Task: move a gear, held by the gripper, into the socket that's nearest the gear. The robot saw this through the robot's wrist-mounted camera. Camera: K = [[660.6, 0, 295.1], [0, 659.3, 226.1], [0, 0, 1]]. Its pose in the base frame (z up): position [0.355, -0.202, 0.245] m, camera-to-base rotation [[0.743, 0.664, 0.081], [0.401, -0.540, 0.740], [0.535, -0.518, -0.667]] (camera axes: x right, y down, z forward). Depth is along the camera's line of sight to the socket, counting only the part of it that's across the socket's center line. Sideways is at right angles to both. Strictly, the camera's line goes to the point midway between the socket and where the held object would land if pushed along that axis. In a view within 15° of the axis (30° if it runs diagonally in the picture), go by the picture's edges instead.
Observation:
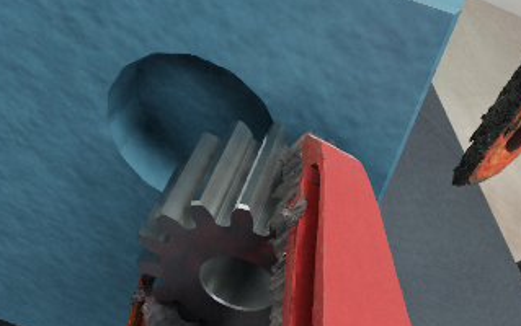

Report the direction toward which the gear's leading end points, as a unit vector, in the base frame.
[-0.23, 0.97, 0.01]

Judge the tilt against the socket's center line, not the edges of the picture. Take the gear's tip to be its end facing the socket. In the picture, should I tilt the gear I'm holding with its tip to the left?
No

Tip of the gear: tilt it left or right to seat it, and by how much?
Right by 3°

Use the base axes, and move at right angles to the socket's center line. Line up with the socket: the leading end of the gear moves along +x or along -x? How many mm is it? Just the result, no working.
21 mm -x

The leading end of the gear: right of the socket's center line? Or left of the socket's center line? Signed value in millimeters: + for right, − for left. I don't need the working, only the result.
22

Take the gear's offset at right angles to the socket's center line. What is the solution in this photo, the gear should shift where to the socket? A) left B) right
A

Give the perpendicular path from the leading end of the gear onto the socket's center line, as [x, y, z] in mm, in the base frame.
[-21.0, -3.9, -7.4]
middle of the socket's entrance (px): [192, 137]
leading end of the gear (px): [270, 199]
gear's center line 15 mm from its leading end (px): [252, 247]
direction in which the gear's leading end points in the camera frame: [0.22, -0.68, 0.70]
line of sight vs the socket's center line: 42 deg
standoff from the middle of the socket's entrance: 10 mm
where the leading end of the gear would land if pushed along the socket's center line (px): [283, 171]
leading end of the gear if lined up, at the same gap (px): [175, 163]
